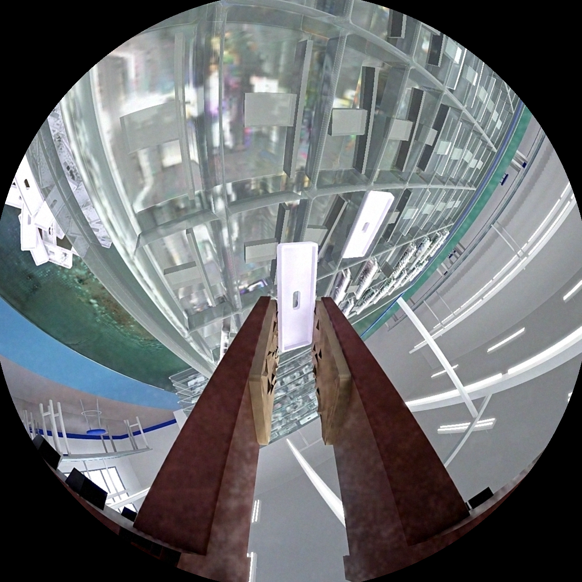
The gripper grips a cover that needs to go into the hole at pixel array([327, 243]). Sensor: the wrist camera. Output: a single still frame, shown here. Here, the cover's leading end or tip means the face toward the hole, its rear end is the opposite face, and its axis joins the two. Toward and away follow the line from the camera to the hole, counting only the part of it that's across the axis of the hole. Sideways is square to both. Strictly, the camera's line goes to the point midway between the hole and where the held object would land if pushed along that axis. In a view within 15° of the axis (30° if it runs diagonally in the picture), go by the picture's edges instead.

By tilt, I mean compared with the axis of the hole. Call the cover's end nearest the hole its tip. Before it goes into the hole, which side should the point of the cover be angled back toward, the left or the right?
It should be angled back toward the right.
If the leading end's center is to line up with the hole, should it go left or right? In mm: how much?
Right, 20 mm
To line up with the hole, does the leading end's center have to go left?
No
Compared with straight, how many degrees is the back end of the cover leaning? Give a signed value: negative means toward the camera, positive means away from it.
-29°
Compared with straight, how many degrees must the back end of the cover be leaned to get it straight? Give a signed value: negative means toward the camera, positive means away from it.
+29°
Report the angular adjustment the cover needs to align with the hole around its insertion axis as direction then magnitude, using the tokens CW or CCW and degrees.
CCW 11
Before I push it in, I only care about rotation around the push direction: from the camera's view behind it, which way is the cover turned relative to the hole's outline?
Clockwise
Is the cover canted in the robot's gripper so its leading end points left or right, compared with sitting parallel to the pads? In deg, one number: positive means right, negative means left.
-26
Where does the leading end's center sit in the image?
[294, 298]
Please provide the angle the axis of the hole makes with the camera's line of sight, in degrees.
60°
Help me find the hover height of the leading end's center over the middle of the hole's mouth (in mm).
11 mm
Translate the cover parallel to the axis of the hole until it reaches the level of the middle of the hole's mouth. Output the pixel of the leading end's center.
[278, 274]
